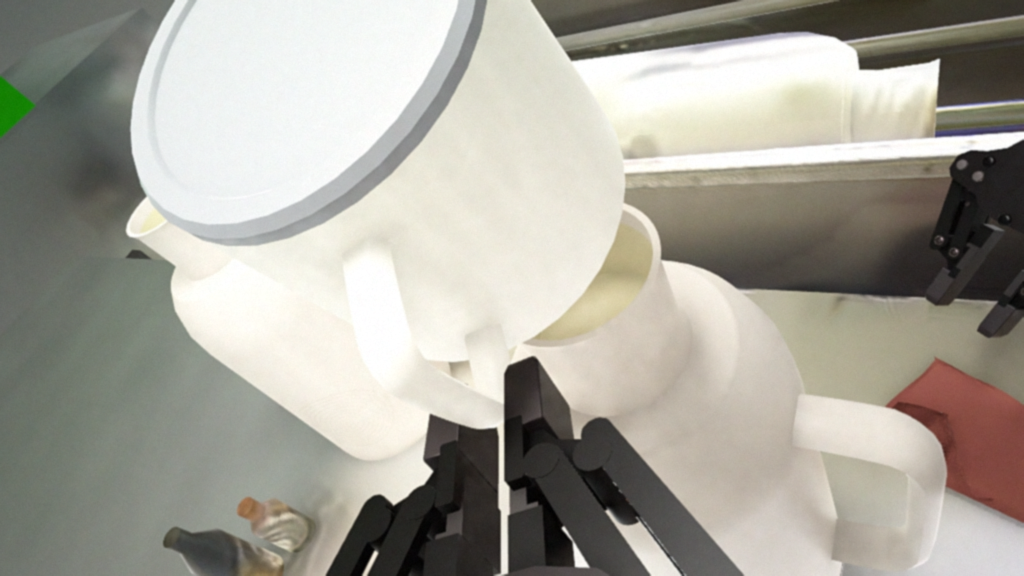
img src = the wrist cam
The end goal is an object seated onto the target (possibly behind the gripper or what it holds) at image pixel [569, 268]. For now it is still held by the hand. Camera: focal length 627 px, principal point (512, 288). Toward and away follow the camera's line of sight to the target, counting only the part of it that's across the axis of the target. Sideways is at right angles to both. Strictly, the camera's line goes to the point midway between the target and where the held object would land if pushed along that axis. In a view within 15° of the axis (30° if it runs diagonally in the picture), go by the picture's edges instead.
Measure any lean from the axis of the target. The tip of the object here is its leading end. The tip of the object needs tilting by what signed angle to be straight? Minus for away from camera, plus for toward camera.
+18°

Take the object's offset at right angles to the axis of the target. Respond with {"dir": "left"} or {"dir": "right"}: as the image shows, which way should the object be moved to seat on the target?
{"dir": "right"}

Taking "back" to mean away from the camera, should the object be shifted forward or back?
back

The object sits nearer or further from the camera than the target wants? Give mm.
Nearer, 1.1 mm.

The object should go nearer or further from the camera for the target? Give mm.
Further, 1.1 mm.
